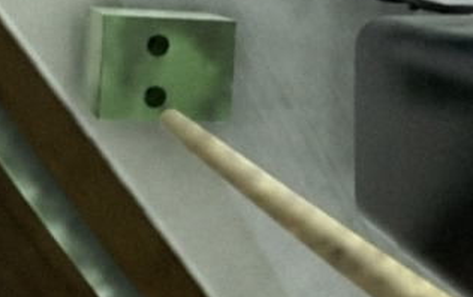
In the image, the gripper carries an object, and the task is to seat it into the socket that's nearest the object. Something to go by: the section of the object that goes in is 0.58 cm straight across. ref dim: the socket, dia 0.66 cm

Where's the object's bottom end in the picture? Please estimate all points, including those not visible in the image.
[169, 119]
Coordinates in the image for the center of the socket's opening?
[155, 96]
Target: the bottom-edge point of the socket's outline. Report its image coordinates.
[155, 108]
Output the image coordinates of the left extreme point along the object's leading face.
[158, 120]
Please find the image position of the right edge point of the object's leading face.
[180, 118]
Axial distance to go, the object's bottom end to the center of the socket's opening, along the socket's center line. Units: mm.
Unclear when looking along the axis: probably 39 to 75 mm. A look from the side would help.
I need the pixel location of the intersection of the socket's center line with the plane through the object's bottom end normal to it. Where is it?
[184, 118]
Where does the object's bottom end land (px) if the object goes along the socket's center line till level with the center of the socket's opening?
[141, 97]
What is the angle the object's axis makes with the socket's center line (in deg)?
1°
